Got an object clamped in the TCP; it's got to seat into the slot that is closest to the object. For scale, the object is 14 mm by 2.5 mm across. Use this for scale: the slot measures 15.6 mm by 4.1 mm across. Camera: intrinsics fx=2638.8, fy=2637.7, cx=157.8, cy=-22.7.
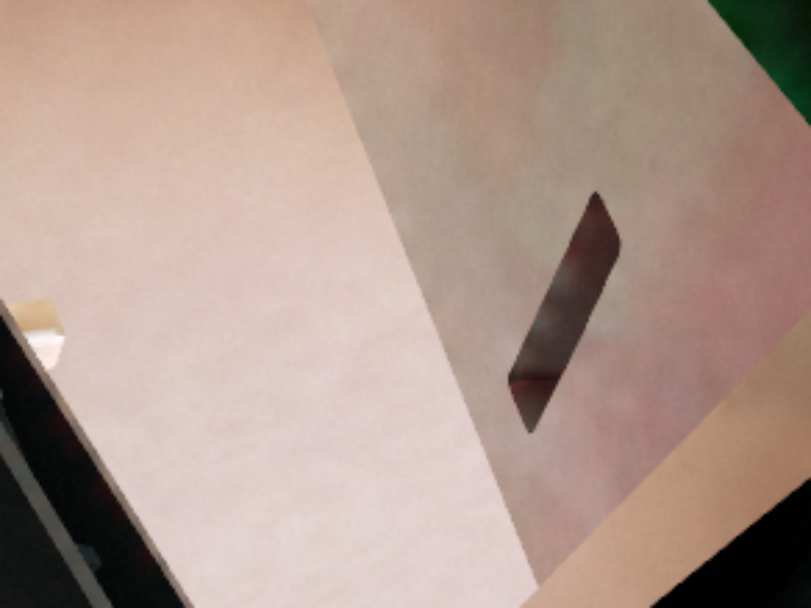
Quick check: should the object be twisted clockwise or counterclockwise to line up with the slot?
counterclockwise

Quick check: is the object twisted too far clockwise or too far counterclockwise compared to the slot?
clockwise

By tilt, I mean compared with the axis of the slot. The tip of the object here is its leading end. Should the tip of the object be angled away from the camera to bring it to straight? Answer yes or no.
no

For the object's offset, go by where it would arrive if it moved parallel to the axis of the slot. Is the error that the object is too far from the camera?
No

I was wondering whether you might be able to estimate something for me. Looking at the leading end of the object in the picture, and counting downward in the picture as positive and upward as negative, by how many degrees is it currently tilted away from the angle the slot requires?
-4°

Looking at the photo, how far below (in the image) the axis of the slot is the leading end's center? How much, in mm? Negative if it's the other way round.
-0.5

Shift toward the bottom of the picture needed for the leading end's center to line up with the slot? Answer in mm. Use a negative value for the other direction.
0.5
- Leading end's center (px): [56, 333]
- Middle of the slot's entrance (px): [562, 317]
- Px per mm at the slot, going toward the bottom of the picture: 19.4
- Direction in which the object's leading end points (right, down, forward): [0.93, -0.06, 0.37]
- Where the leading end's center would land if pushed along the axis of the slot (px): [567, 306]
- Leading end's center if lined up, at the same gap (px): [53, 345]
